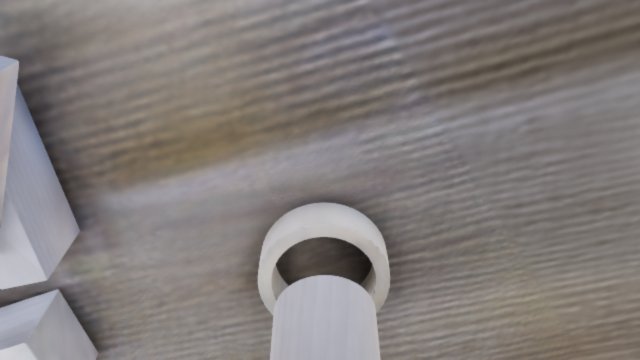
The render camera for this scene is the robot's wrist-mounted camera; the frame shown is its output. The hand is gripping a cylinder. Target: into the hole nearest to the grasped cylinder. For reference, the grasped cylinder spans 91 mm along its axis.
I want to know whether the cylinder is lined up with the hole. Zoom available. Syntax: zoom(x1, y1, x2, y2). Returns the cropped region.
zoom(210, 180, 390, 360)
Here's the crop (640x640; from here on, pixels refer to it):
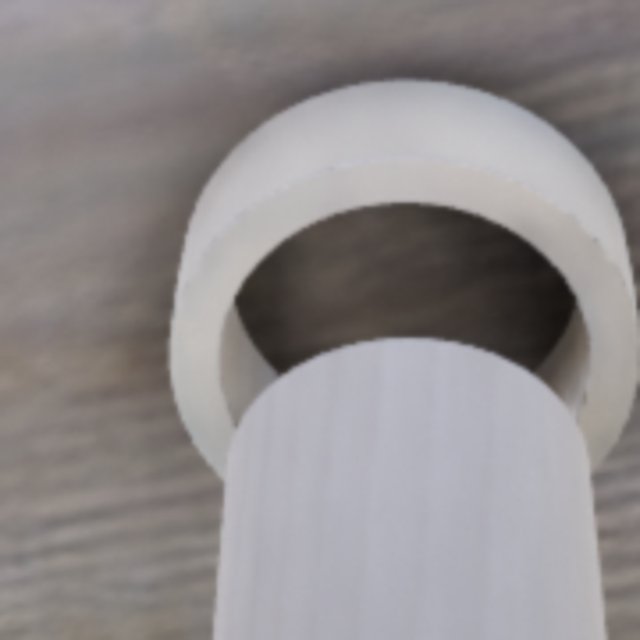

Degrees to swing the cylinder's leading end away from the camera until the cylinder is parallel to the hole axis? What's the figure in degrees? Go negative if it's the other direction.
7

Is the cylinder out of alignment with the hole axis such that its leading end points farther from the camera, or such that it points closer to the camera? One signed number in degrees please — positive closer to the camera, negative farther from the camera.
7

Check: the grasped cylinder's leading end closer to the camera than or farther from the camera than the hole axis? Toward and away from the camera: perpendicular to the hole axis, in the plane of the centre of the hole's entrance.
farther

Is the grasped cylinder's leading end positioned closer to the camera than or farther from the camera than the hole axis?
farther

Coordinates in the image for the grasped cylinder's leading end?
[408, 476]

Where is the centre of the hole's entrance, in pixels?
[404, 363]

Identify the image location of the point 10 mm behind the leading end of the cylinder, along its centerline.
[408, 563]

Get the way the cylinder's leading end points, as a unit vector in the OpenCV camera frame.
[0.00, -0.54, 0.84]

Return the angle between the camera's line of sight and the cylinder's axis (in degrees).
43

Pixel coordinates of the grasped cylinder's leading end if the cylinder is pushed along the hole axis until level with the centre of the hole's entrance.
[408, 384]

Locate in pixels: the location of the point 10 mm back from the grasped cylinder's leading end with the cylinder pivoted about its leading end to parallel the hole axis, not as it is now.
[408, 551]
